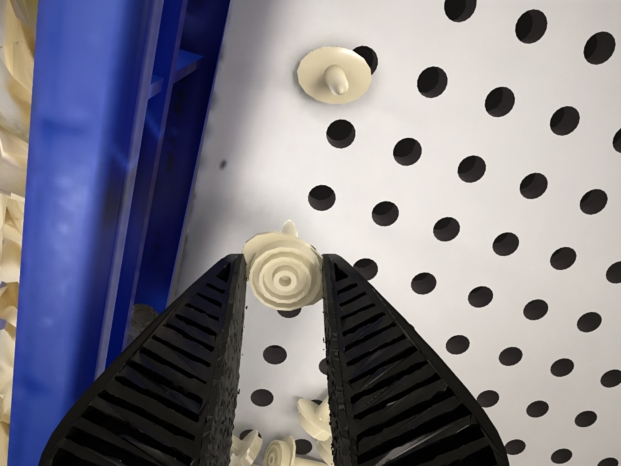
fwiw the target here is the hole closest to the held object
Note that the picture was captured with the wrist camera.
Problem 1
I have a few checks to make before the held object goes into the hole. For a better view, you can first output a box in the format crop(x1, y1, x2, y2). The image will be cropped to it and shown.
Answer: crop(210, 120, 400, 310)
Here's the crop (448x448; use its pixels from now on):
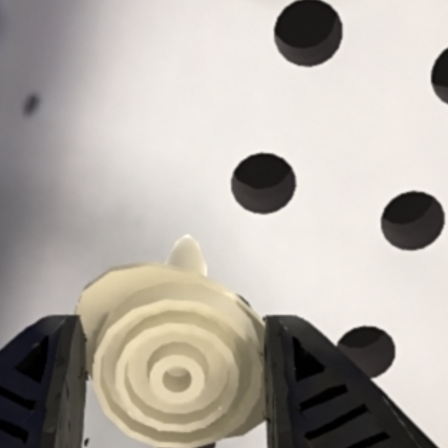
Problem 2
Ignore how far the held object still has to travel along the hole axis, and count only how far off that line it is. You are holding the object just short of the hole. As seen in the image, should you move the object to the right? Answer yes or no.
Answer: Yes
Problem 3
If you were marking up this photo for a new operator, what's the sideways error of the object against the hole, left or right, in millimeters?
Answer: Left, 10.9 mm
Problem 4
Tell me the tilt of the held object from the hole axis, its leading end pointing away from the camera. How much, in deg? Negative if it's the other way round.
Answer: 1
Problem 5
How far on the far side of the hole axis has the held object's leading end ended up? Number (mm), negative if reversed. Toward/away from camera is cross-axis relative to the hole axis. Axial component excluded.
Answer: -5.5
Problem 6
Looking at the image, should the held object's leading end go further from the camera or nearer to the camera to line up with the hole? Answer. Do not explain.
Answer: further
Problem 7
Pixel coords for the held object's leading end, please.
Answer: [187, 234]
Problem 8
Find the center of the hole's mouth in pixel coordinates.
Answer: [263, 183]
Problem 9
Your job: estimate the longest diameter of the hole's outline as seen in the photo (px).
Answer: 65 px
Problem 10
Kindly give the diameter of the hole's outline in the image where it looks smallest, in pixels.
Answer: 62 px
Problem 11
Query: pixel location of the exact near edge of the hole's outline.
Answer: [263, 152]
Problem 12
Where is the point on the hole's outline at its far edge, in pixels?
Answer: [264, 214]
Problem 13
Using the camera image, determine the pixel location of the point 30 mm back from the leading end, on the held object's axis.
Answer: [179, 339]
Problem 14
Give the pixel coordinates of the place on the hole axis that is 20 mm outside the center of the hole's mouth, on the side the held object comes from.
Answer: [269, 234]
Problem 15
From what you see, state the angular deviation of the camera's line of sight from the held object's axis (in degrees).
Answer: 22 degrees
